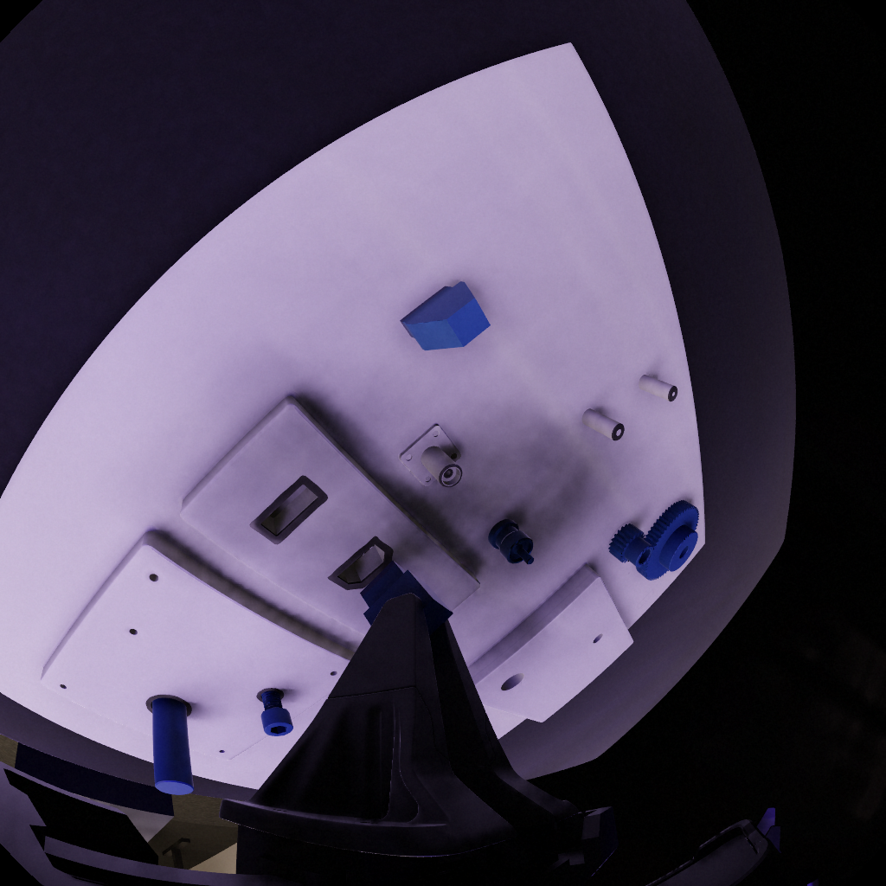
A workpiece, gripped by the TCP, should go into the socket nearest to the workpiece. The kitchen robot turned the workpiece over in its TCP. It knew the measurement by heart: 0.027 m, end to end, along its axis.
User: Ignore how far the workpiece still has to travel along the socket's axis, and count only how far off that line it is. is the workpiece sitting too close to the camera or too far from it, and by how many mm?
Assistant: too far from the camera, 2.4 mm

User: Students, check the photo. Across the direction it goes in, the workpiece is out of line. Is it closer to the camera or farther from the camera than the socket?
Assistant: Farther

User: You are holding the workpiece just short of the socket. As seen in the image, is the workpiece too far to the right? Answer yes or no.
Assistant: Yes

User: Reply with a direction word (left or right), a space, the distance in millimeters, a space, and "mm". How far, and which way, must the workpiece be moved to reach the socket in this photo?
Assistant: left 3.6 mm

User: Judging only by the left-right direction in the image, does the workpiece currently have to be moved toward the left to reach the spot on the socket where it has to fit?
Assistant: Yes

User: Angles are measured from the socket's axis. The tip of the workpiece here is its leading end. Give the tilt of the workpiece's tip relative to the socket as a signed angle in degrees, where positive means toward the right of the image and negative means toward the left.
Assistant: -6°
